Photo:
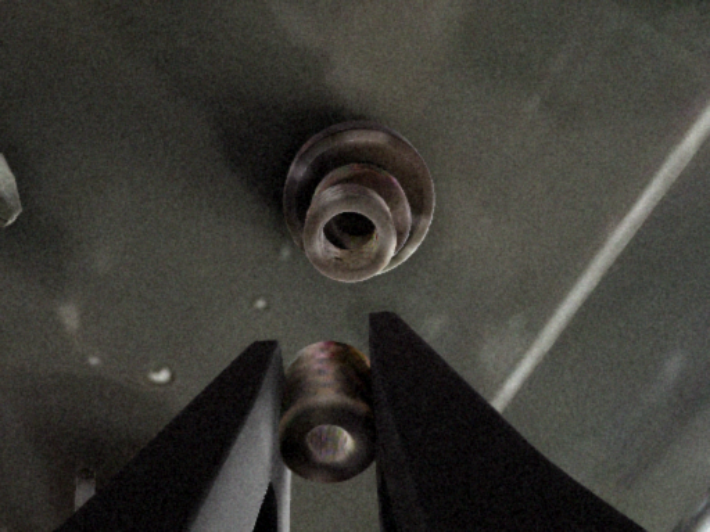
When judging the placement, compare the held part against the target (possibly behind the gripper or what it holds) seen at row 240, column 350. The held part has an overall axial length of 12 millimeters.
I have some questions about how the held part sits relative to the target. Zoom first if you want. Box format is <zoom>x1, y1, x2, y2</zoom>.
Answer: <zoom>200, 150, 550, 500</zoom>
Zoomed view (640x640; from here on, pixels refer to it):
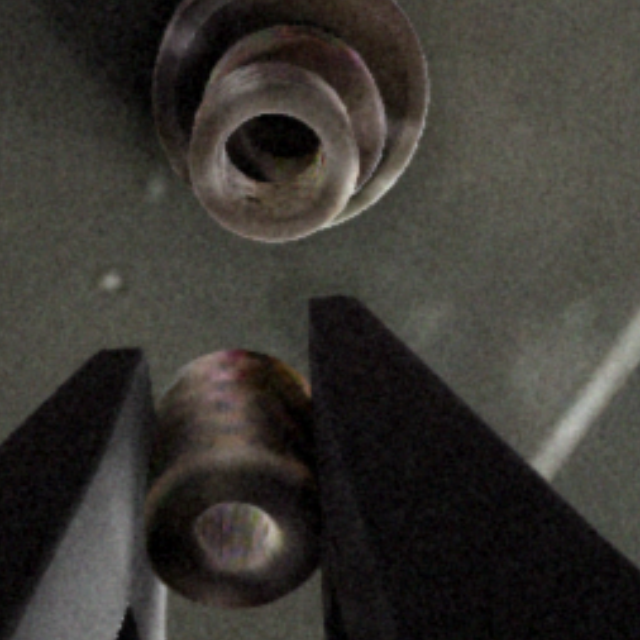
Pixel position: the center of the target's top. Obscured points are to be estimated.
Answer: (274, 166)
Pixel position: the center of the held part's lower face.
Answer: (237, 416)
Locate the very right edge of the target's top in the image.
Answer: (360, 163)
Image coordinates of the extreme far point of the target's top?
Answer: (276, 245)
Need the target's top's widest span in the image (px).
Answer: 171
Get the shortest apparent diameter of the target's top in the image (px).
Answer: 161
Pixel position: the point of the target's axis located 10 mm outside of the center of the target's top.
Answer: (277, 205)
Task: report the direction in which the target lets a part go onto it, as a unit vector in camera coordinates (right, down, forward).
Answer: [-0.04, -0.37, 0.93]
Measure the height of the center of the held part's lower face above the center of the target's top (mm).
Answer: 30.0
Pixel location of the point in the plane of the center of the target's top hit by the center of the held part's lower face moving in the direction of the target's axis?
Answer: (239, 240)
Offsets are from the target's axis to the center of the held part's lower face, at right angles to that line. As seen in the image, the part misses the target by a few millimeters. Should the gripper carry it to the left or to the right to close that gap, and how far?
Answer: To the right, 3.5 mm
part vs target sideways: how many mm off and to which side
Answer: 3.5 mm, left
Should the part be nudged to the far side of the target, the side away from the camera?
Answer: No
